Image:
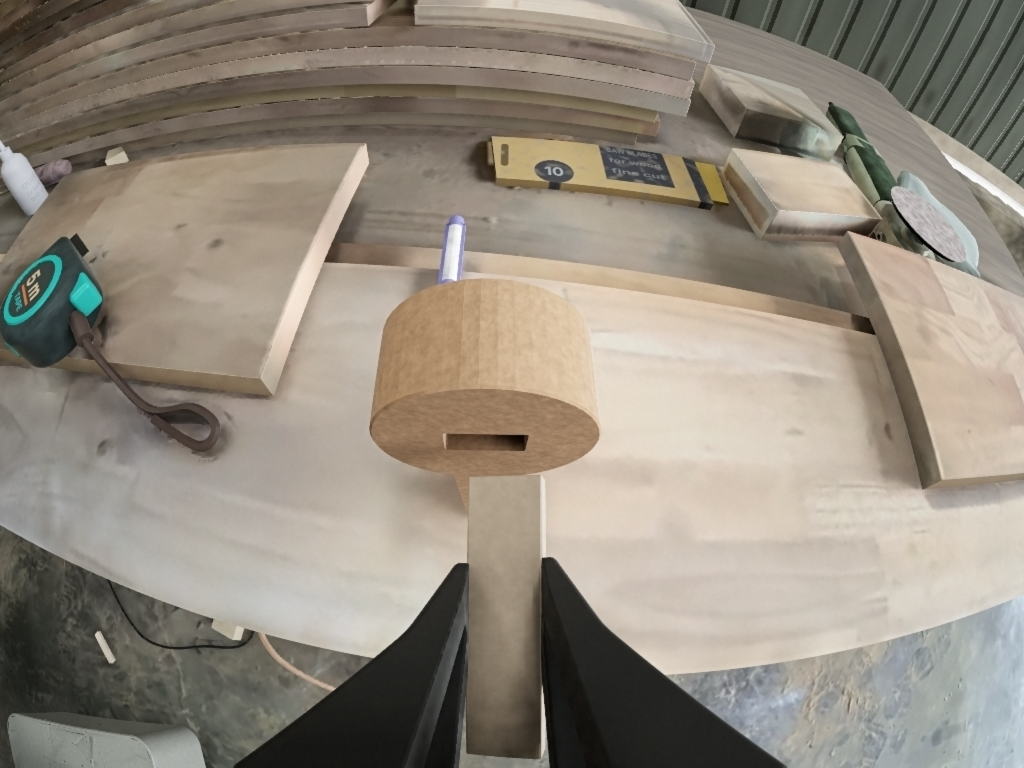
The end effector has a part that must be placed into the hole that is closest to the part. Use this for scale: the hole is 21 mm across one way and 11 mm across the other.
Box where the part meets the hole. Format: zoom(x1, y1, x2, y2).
zoom(310, 360, 710, 760)
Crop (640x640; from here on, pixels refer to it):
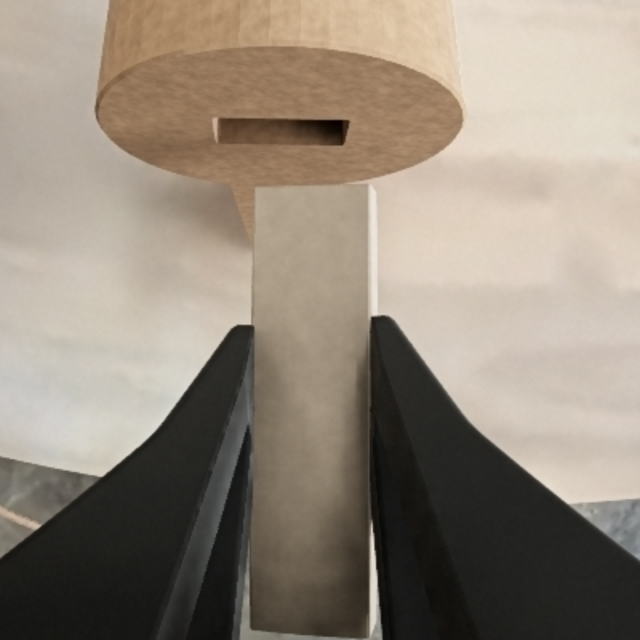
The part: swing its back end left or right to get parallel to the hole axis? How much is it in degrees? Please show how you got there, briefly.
Leading end at (316, 189)
50 mm back along its center line: (314, 510)
If it were straight, that would be at (320, 517)
The difference has a component of 4.8 px left
At about 6.94 px/mm, that's 4.8 / 6.94 = 0.7 mm
Its back end leans asin(0.7 / 50) = 1° that way, so its leading end points right
So: Right, 1°
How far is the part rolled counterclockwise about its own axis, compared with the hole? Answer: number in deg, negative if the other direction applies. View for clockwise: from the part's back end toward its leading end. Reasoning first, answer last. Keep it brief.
Across its leading end, its midline runs from (259, 190) to (373, 187)
Matched to the hole, that would run from (257, 187) to (373, 189)
So it's rolled about 14° counterclockwise
So: +14
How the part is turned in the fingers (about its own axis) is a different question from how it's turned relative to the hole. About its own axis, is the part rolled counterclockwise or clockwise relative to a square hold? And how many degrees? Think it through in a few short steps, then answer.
Across its leading end, its midline runs from (259, 190) to (373, 187)
Square in the fingers, that would run from (258, 188) to (374, 189)
So it's rolled about 11° counterclockwise
So: Counterclockwise, 11°
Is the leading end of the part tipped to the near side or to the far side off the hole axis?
Near side
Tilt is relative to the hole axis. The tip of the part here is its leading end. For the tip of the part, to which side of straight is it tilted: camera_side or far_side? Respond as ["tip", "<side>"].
["tip", "camera_side"]
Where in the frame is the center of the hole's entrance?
(280, 132)
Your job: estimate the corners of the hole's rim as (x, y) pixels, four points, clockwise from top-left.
(211, 117), (350, 119), (343, 145), (216, 143)
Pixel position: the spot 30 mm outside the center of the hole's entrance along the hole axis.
(279, 323)
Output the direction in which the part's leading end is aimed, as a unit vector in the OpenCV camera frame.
[0.00, -0.93, 0.37]
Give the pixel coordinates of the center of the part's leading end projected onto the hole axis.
(280, 185)
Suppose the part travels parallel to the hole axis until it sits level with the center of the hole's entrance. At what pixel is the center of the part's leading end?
(315, 136)
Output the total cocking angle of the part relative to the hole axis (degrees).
7°
